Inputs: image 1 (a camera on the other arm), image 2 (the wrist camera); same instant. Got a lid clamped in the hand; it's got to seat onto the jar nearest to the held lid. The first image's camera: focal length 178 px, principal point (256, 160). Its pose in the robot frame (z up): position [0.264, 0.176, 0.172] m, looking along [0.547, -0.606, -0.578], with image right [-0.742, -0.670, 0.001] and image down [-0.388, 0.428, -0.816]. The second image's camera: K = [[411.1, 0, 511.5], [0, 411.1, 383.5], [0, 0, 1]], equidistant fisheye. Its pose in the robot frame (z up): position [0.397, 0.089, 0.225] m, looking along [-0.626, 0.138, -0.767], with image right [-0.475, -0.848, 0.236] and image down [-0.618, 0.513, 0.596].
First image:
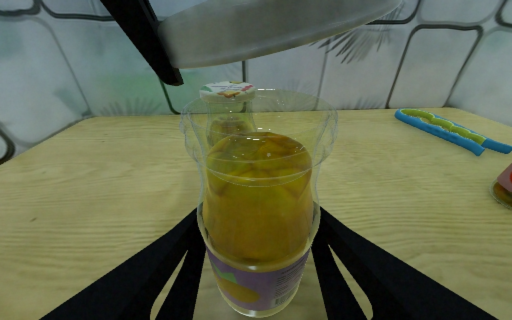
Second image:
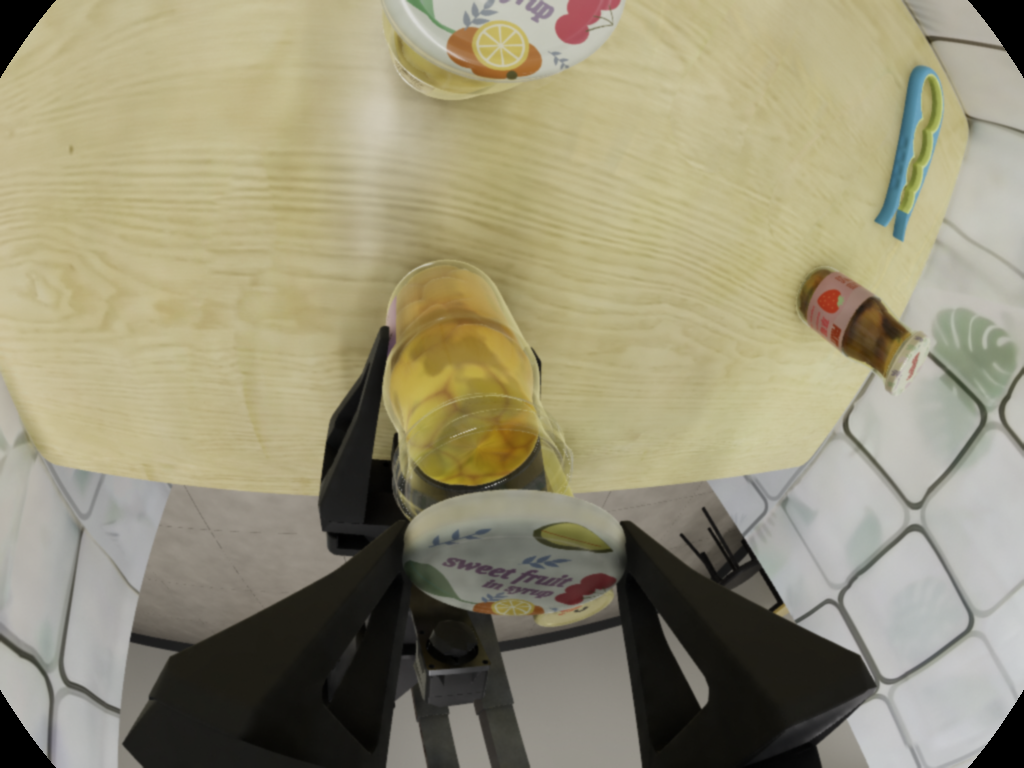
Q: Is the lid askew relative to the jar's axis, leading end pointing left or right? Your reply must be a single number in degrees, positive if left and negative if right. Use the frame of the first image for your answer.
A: -13
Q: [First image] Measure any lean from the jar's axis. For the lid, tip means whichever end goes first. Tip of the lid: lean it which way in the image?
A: Left
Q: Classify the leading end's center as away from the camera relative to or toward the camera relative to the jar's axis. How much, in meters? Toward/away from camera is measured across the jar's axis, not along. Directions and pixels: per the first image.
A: 0.000 m
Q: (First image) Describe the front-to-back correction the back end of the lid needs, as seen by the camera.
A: Leaning away from the camera
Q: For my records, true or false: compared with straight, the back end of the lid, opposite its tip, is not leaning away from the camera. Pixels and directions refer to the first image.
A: True
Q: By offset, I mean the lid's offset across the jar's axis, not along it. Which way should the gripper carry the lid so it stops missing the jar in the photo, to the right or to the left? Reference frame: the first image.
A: It should carry it to the left.
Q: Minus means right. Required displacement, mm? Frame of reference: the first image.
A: 3 mm
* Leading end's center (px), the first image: (271, 32)
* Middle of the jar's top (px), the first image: (258, 103)
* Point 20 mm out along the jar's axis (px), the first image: (259, 35)
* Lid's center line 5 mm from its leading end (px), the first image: (268, 10)
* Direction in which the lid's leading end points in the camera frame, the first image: [0.23, 0.74, 0.63]
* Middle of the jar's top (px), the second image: (488, 493)
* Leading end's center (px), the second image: (514, 552)
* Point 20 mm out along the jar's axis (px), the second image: (503, 550)
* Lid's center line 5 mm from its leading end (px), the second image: (514, 568)
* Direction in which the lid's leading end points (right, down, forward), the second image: [0.01, -0.62, 0.78]
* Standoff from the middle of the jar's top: 0.021 m
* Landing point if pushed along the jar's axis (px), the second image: (498, 494)
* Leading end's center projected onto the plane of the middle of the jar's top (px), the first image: (268, 104)
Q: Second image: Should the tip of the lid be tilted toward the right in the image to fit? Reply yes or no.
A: no
